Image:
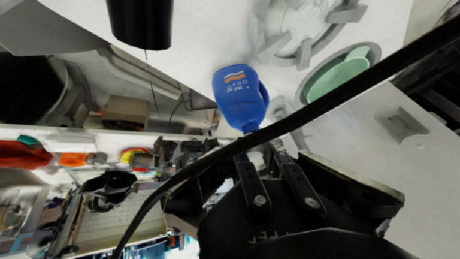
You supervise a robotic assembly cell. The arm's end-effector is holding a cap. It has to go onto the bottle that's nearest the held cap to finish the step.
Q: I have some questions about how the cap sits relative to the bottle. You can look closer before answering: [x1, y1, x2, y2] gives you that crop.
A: [200, 90, 300, 190]
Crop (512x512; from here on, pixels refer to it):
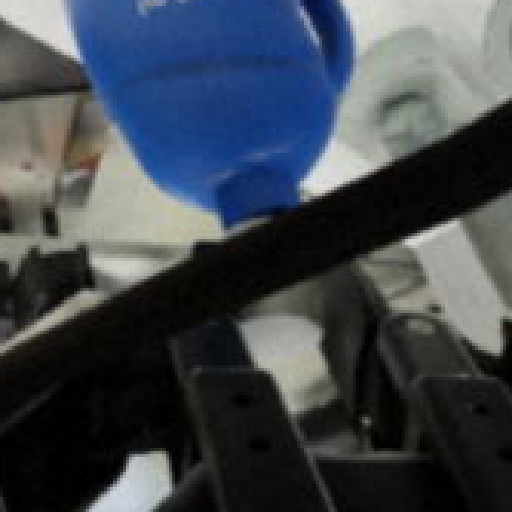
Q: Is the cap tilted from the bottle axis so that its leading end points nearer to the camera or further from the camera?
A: Further
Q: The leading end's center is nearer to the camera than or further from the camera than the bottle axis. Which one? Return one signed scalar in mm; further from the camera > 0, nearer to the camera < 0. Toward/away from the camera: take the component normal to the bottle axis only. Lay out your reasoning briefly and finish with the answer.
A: Leading end at [269, 250], bottle at [266, 229]
Gap along the axis ≈ 4.3 mm
Pushed straight on, it lands at [264, 234]
Its miss has a component of 4.4 px further from the camera
Scale that way ≈ 2.04 px/mm
Offset = 4.4 / 2.04 = 2.2 mm
Answer: 2.2
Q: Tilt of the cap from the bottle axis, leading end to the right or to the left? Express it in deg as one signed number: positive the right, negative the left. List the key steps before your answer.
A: Leading end at [269, 250]
20 mm back along its center line: [277, 325]
If it were straight, that would be at [298, 329]
The difference has a component of 18.5 px to the left
At about 4.72 px/mm, that's 18.5 / 4.72 = 3.9 mm
Its back end leans asin(3.9 / 20) = 11° that way, so its leading end points to the right
Answer: 11
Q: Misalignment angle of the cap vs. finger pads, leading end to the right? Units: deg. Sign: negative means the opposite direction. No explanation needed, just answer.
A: 1
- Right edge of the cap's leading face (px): [325, 240]
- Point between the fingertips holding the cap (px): [266, 277]
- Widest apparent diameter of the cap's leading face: 110 px
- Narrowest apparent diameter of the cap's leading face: 66 px
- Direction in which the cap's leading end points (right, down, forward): [0.03, -0.75, 0.66]
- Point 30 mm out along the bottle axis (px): [310, 349]
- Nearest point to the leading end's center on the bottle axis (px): [272, 244]
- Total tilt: 16°
